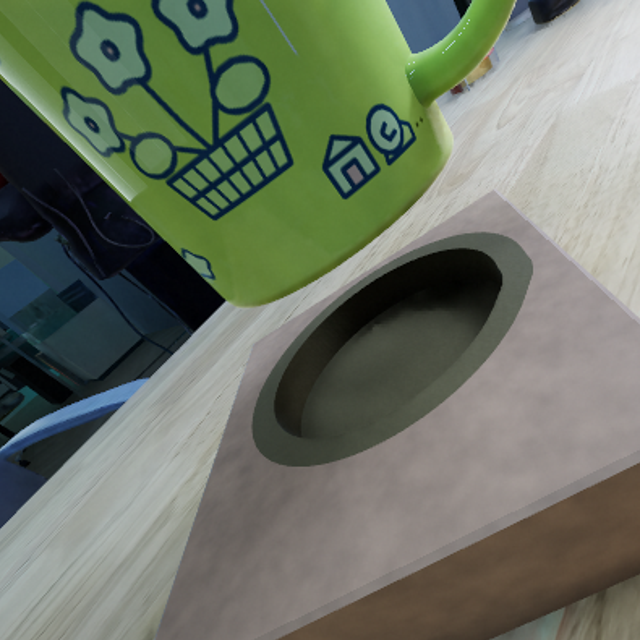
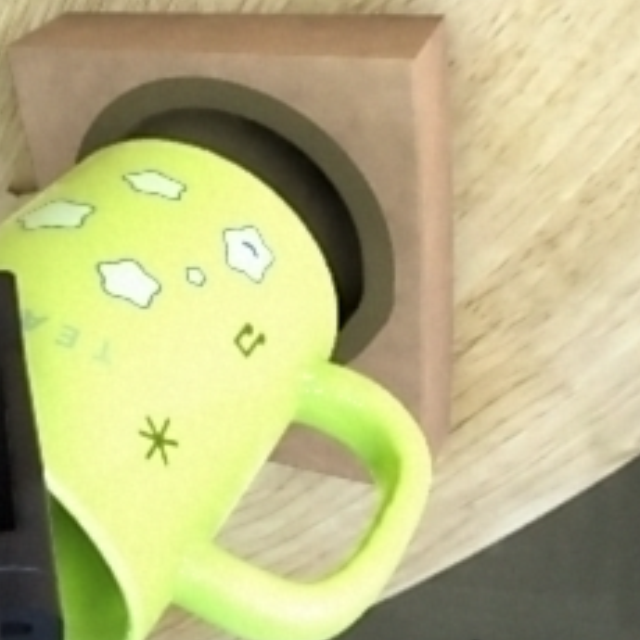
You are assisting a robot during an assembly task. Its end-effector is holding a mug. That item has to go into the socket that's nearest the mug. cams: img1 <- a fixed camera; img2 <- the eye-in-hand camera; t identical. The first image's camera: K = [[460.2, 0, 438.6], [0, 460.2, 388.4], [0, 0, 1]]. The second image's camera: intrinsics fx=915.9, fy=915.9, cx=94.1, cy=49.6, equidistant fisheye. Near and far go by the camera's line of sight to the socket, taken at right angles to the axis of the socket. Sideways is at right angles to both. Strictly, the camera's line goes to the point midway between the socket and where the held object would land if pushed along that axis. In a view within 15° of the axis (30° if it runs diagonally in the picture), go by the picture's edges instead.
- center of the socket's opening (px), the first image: [380, 331]
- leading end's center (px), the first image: [340, 220]
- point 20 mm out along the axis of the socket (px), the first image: [344, 284]
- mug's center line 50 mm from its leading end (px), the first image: [214, 48]
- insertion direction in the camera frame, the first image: [0.49, 0.66, 0.57]
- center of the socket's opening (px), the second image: [223, 243]
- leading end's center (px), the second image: [190, 278]
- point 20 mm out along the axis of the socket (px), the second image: [192, 279]
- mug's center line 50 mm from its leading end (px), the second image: [83, 396]
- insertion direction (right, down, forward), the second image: [0.55, -0.35, 0.76]
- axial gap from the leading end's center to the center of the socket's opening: 34 mm
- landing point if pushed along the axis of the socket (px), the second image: [246, 215]
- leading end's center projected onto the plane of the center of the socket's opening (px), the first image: [399, 303]
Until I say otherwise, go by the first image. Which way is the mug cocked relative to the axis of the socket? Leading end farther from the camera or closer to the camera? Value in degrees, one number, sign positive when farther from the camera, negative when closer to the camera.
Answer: 0
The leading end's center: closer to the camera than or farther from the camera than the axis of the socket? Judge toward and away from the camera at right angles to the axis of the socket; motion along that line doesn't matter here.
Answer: farther
